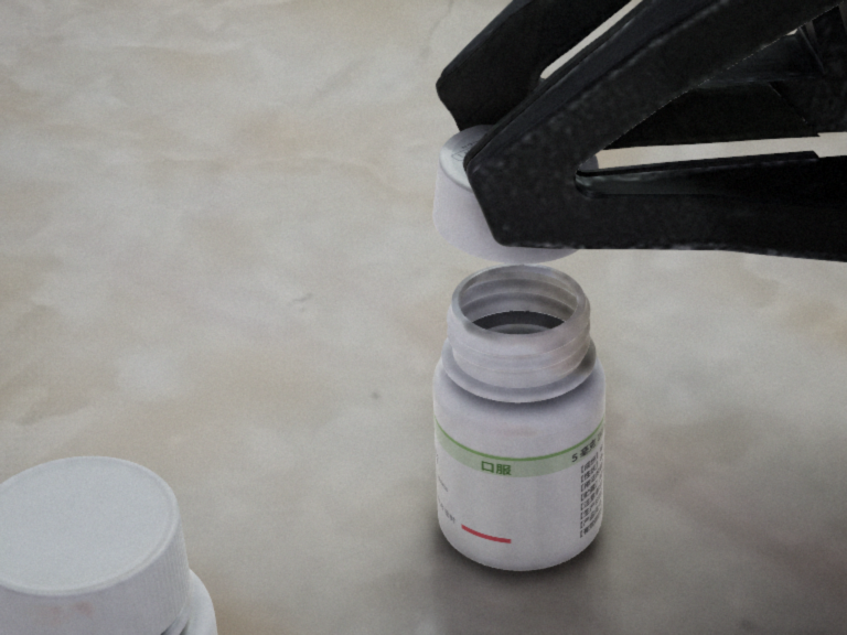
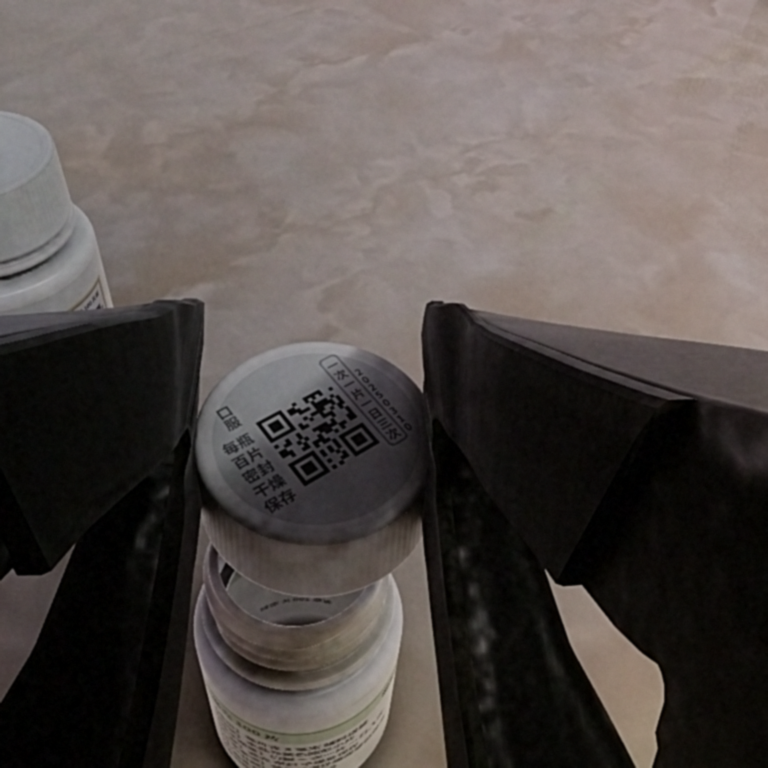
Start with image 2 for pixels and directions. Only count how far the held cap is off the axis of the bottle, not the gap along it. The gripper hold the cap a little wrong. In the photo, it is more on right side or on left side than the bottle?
Right side

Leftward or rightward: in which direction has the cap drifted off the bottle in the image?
Rightward

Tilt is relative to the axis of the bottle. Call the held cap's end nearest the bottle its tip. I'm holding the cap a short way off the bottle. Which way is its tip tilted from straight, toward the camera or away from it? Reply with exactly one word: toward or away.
away

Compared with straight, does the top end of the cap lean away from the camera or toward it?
toward

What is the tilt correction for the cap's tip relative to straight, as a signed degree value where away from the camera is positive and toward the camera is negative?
-4°
